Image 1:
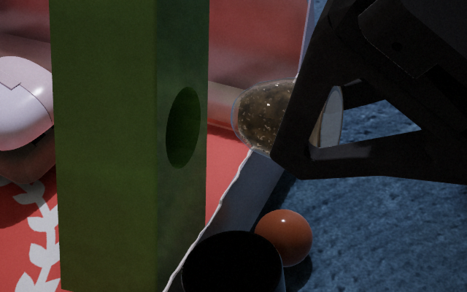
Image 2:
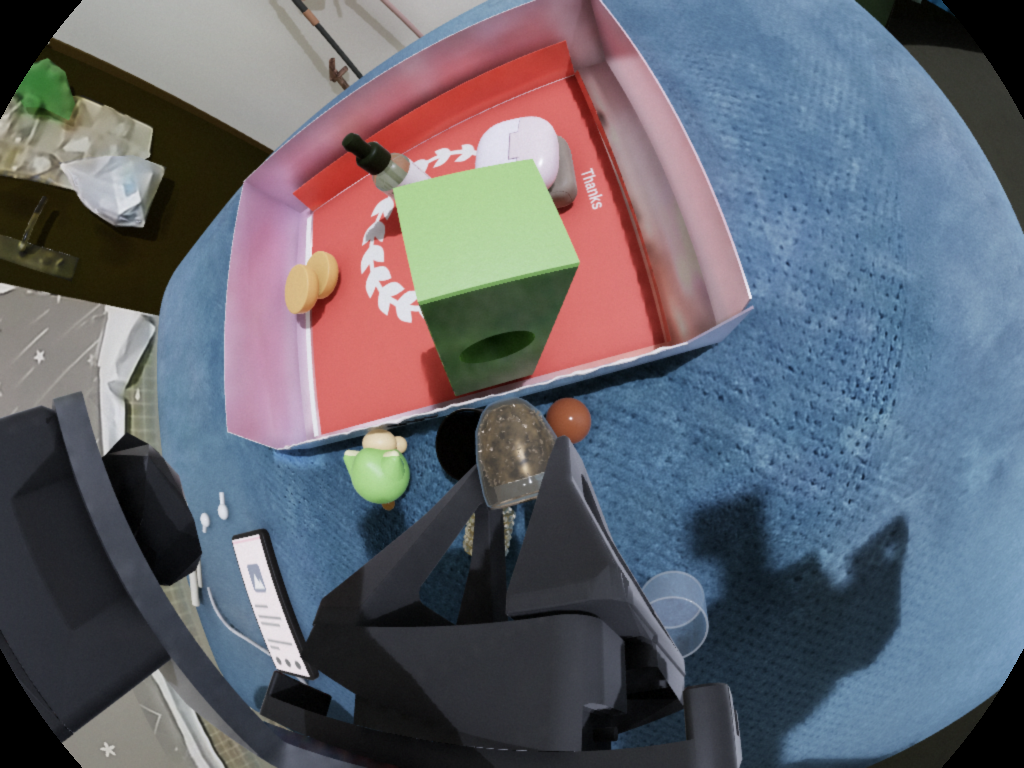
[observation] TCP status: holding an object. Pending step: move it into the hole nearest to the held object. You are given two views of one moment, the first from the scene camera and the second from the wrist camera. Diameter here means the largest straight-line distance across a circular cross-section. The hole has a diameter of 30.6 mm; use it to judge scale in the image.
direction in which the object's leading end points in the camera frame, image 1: [-0.93, -0.13, 0.35]
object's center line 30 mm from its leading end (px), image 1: (318, 123)
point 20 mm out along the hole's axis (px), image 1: (234, 135)
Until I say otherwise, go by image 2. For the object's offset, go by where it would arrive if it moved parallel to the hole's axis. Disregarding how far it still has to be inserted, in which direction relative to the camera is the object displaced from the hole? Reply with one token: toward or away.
toward
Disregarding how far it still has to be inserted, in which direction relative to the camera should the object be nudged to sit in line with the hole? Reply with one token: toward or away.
away
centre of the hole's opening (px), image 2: (497, 348)
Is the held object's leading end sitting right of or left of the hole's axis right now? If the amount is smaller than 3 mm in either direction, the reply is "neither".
left
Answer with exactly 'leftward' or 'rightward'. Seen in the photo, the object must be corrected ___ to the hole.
rightward
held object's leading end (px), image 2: (502, 402)
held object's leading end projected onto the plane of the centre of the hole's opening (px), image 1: (178, 105)
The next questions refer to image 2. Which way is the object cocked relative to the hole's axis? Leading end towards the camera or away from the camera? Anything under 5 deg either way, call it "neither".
neither
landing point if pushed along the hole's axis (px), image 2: (484, 343)
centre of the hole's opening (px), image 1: (183, 127)
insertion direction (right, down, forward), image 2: [-0.29, -0.93, 0.20]
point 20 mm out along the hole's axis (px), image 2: (512, 396)
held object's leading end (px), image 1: (236, 113)
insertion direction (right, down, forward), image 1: [-0.93, -0.14, 0.34]
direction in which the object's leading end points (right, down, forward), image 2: [-0.29, -0.93, 0.22]
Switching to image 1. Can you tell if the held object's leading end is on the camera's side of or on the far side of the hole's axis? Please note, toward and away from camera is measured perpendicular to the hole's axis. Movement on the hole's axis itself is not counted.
camera's side
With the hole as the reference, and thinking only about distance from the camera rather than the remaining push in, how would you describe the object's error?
Closer to the camera than the target
